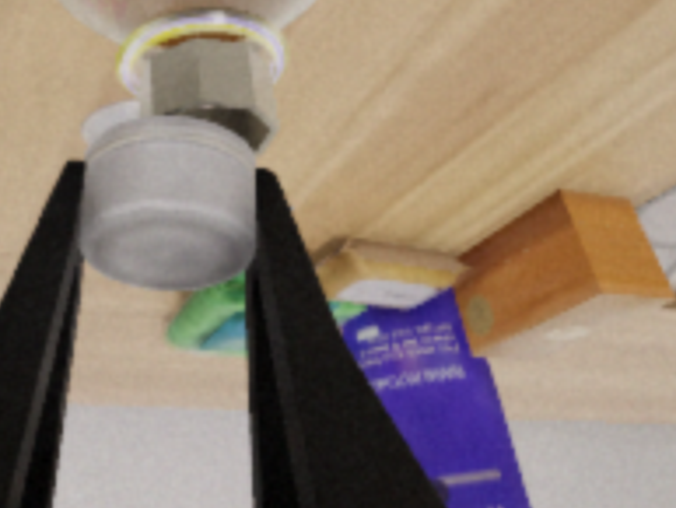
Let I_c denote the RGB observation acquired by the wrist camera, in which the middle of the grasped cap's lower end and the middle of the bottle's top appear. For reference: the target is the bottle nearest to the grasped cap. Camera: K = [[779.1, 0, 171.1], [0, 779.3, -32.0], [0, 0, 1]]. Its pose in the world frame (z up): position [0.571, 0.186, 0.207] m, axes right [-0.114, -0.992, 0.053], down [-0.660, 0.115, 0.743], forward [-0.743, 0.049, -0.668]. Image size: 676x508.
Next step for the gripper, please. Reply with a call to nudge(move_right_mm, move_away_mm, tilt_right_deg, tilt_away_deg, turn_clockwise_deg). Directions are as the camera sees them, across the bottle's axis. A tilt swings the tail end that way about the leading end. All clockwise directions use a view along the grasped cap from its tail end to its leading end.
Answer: nudge(7.2, -4.3, 4, 5, 0)
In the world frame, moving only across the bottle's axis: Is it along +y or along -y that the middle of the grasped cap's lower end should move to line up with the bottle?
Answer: -y
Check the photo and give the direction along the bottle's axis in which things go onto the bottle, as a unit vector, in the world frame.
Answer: [0.00, 0.00, -1.00]
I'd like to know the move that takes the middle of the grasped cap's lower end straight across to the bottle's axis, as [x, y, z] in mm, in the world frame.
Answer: [3.8, -7.4, 0.0]
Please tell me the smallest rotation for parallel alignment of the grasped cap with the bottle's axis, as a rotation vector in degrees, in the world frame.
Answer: [4, -5, 0]
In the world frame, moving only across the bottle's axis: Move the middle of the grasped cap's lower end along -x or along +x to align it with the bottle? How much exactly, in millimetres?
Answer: 4 mm +x
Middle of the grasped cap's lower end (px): (170, 166)
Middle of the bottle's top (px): (209, 137)
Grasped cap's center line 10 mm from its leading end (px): (168, 219)
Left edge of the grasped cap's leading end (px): (84, 167)
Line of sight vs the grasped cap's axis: 58°
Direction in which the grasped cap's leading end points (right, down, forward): [0.03, -0.69, 0.72]
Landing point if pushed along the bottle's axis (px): (169, 152)
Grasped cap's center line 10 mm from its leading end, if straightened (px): (173, 222)
